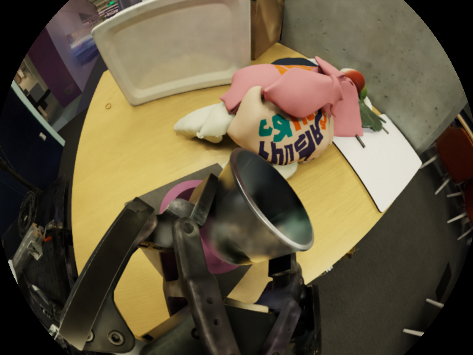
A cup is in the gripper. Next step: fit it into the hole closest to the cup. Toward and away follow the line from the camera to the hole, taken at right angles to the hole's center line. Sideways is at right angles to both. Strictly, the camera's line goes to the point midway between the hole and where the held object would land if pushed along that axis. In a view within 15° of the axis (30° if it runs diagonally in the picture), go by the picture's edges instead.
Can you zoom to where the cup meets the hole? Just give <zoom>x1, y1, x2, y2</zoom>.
<zoom>140, 150, 330, 340</zoom>
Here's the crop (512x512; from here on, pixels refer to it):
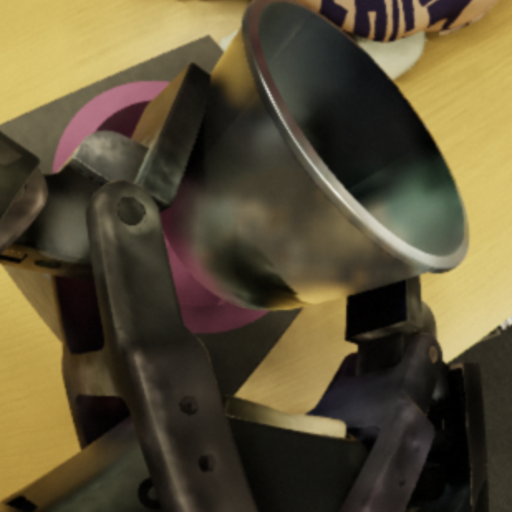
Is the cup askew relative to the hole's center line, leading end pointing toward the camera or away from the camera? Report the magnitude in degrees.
toward, 13°
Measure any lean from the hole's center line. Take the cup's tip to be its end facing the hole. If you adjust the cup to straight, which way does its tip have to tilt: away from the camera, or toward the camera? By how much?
Away from the camera, 13 degrees
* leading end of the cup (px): (235, 220)
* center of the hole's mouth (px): (191, 194)
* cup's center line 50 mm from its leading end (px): (367, 123)
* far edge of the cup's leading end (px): (272, 183)
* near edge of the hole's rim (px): (107, 258)
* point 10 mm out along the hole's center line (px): (205, 180)
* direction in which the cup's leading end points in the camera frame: [-0.66, 0.62, 0.42]
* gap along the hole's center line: 10.4 mm
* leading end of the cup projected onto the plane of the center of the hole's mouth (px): (219, 232)
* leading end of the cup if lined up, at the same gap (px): (206, 180)
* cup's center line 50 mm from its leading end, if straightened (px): (347, 134)
